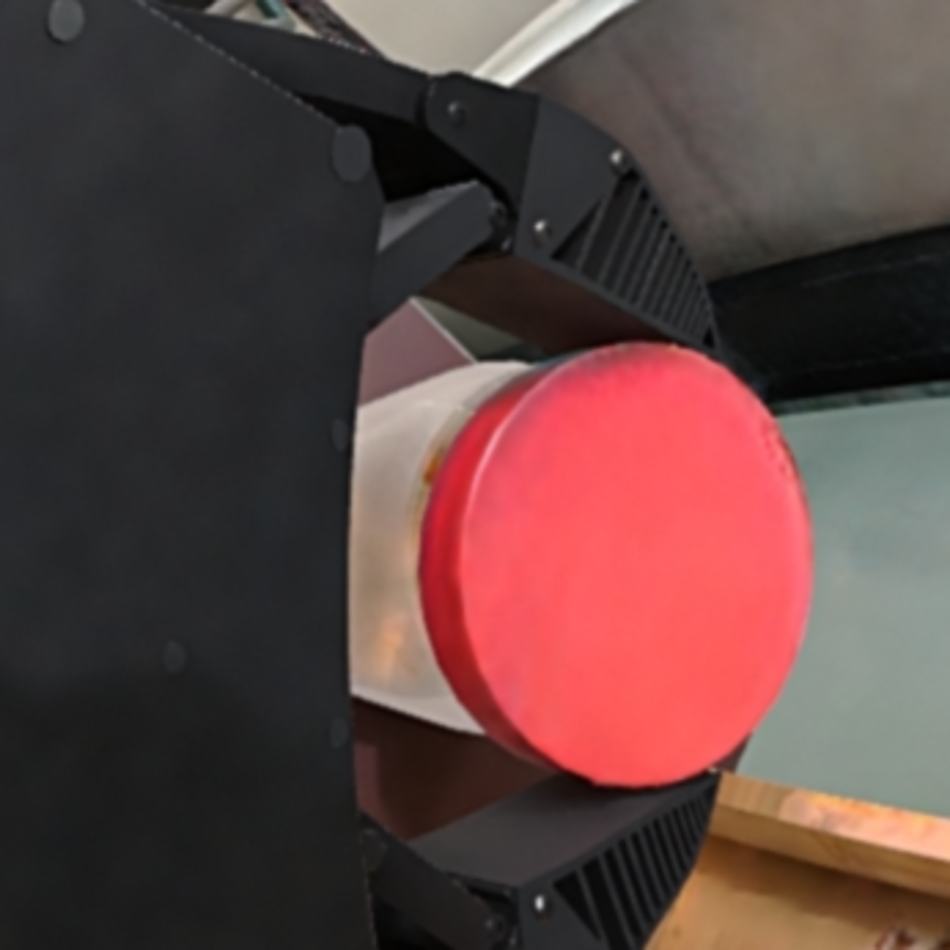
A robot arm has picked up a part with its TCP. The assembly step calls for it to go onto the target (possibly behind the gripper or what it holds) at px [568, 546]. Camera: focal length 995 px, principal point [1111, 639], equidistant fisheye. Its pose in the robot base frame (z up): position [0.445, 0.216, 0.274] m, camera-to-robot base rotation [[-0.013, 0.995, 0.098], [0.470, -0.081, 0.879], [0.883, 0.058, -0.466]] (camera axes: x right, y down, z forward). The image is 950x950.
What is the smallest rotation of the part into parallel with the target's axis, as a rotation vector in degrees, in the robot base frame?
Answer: [0, 0, 0]
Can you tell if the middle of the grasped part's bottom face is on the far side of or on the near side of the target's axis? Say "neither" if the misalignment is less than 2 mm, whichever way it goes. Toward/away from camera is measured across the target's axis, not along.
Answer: far side
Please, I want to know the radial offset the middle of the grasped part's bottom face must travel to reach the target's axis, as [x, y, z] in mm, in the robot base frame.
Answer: [-3.2, -3.7, 0.0]
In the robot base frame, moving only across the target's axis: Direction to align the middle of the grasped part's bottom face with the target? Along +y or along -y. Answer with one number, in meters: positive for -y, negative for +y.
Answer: 0.0037
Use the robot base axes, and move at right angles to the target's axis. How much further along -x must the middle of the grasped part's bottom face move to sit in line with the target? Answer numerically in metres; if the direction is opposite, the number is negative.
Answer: 0.0032
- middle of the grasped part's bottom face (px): [607, 564]
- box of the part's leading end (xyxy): [417, 353, 761, 773]
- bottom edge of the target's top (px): [572, 732]
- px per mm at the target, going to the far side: 4.7
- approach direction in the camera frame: [-0.88, -0.06, 0.47]
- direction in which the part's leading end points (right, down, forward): [-0.88, -0.06, 0.47]
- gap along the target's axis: 0.0074 m
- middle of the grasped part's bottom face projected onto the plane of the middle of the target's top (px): [586, 564]
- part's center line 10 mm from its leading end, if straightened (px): [640, 564]
